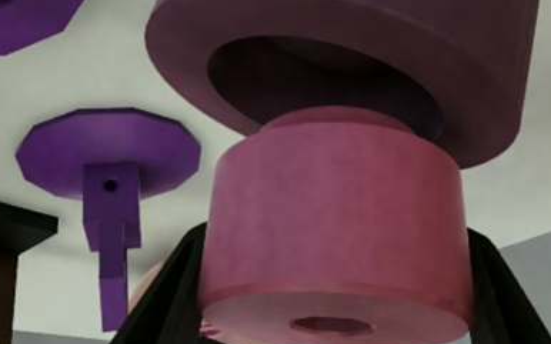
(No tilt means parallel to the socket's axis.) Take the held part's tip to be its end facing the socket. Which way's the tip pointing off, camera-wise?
Away from the camera.
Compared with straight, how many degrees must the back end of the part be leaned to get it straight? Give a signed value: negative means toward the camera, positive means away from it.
+10°
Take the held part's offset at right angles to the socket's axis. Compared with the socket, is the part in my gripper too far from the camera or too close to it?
It's too far from the camera.
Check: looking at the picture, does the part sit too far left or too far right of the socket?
Too far right
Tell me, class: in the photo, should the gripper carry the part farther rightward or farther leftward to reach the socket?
It should carry it farther leftward.
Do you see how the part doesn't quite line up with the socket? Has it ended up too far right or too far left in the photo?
It's ended up too far right.
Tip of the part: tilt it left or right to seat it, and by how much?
Right by 12°
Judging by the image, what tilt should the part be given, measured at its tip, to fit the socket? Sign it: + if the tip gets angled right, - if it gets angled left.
12°
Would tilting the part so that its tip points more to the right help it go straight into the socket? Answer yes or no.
yes
